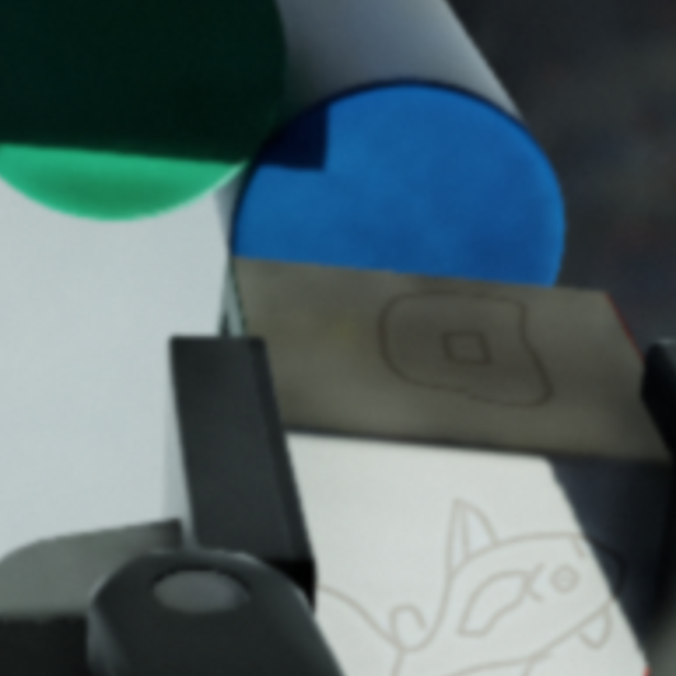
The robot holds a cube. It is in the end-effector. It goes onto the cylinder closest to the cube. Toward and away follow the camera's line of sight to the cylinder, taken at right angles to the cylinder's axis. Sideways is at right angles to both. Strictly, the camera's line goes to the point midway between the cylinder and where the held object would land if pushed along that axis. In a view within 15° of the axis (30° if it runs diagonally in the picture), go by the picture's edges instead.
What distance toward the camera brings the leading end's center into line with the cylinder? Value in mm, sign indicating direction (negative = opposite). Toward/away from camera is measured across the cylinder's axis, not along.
+7.0
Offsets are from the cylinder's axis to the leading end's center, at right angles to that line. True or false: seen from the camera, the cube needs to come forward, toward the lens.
True
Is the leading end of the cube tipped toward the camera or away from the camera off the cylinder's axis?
Toward
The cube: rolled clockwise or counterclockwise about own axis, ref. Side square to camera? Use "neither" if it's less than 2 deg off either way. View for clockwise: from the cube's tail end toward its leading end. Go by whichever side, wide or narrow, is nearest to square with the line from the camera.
Clockwise
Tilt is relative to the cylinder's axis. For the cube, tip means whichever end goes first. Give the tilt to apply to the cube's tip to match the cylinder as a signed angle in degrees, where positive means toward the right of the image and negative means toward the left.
-2°
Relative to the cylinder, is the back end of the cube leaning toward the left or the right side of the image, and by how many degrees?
Toward the left side, 2 degrees
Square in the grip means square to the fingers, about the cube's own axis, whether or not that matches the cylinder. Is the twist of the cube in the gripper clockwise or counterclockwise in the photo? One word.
clockwise
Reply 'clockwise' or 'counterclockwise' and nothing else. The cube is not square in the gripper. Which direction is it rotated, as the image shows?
clockwise
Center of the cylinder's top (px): (397, 244)
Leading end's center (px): (386, 436)
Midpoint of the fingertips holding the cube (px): (439, 471)
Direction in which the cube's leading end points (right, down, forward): [-0.02, -0.45, 0.89]
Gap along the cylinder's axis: 20.6 mm
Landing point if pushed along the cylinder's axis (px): (351, 342)
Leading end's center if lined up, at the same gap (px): (438, 331)
